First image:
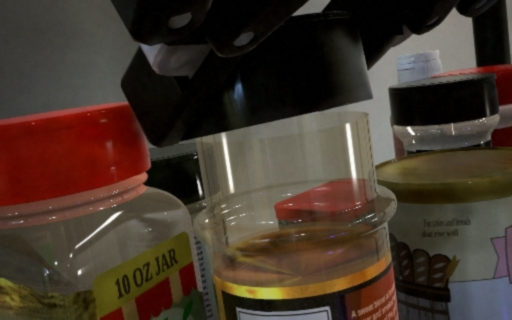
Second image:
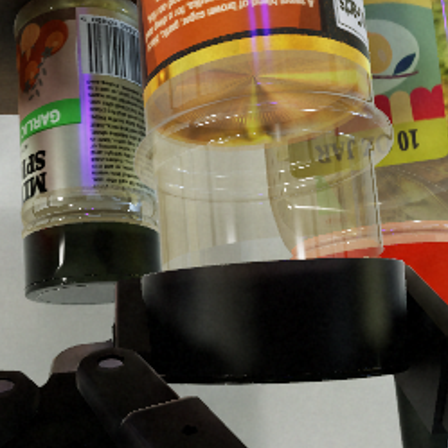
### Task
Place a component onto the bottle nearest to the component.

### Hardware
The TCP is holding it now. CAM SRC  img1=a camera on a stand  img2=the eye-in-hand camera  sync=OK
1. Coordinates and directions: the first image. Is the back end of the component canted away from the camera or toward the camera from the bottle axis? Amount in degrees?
Away, 5 degrees

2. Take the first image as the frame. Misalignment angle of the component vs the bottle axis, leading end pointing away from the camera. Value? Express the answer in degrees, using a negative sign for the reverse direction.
-5

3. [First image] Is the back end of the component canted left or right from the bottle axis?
Left

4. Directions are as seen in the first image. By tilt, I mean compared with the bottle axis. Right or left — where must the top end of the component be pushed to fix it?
It must be pushed to the right.

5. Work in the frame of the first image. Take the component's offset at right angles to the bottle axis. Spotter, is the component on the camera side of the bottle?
No

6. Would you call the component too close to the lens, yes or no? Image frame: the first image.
No

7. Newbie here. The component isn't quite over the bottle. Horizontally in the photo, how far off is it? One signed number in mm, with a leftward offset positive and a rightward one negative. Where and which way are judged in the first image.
+2.5 mm

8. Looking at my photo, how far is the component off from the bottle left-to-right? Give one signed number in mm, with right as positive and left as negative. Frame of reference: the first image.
-2.5 mm
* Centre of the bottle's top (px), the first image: x=291, y=199
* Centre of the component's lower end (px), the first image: x=271, y=121
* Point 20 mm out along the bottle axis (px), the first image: x=281, y=127
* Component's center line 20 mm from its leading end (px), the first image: x=255, y=48
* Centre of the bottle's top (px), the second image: x=261, y=170
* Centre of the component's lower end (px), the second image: x=268, y=271
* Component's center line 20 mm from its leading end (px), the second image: x=274, y=362
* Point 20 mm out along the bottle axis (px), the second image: x=269, y=260
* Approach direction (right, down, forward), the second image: [-0.06, -0.99, 0.16]
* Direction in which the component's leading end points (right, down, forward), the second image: [-0.05, -1.00, 0.04]
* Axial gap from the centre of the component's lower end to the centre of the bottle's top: 21.7 mm
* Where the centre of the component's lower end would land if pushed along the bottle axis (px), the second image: x=260, y=175
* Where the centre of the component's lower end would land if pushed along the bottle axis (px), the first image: x=282, y=199
